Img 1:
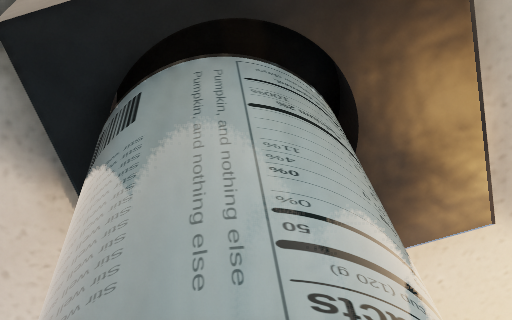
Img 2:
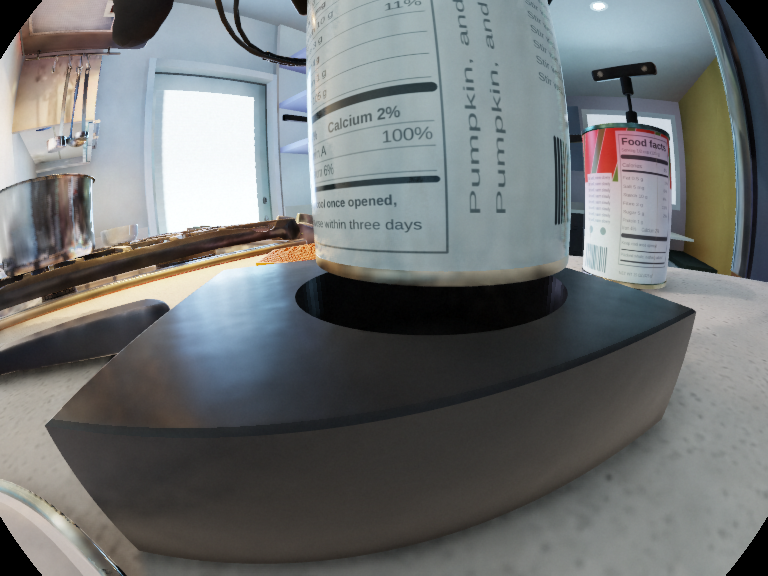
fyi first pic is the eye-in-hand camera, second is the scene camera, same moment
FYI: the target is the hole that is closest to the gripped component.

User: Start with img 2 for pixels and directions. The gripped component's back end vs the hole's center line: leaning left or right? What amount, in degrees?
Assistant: 1° right
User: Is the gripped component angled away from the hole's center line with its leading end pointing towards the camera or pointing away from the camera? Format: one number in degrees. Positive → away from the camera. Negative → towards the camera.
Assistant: 1
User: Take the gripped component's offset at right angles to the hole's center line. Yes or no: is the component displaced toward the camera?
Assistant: No
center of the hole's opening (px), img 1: [235, 142]
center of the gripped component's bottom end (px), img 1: [223, 175]
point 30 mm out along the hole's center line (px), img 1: [243, 194]
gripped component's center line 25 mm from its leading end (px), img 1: [226, 221]
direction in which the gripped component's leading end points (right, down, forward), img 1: [-0.09, -0.45, 0.89]
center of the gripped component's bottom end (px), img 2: [442, 251]
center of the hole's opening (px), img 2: [431, 280]
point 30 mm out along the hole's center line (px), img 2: [427, 170]
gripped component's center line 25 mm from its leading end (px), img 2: [440, 167]
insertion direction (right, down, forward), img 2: [0.05, 0.96, 0.26]
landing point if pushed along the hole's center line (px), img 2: [442, 273]
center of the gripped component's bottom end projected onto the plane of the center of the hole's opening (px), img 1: [221, 164]
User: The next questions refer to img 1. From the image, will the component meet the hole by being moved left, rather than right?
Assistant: No
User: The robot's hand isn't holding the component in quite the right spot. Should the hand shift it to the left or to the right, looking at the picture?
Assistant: It should shift it to the right.
